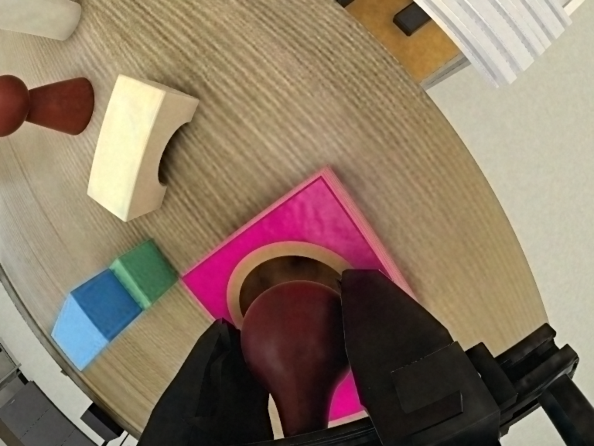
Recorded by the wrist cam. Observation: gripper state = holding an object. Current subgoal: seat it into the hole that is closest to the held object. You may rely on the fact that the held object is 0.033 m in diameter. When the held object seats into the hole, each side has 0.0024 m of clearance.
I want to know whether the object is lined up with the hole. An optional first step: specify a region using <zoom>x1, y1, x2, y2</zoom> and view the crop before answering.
<zoom>190, 170, 450, 430</zoom>
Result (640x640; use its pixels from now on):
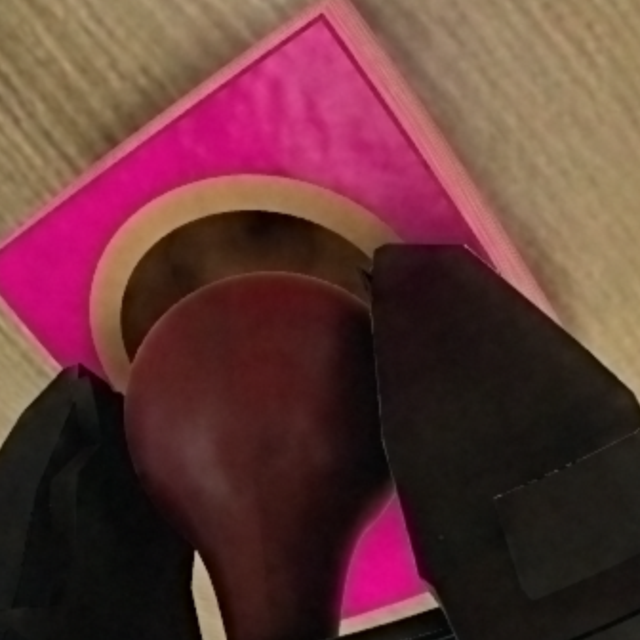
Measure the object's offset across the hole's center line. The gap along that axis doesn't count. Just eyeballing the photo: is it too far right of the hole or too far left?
It's too far right.
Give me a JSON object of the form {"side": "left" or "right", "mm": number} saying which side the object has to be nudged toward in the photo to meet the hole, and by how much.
{"side": "left", "mm": 1.5}
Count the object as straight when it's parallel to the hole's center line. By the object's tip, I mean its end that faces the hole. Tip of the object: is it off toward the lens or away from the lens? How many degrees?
Toward the lens, 6°
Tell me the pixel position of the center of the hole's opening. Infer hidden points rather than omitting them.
(260, 344)
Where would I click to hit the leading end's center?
(267, 360)
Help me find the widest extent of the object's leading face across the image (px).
238
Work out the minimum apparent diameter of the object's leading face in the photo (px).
171
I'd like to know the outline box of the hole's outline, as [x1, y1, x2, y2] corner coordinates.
[120, 210, 407, 451]
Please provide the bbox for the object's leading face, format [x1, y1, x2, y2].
[148, 264, 386, 437]
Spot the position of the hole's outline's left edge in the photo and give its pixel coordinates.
(121, 305)
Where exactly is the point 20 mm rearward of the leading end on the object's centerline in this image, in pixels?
(274, 491)
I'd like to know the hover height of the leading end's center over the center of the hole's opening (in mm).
4.2
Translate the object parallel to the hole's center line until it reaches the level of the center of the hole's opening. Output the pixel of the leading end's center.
(272, 342)
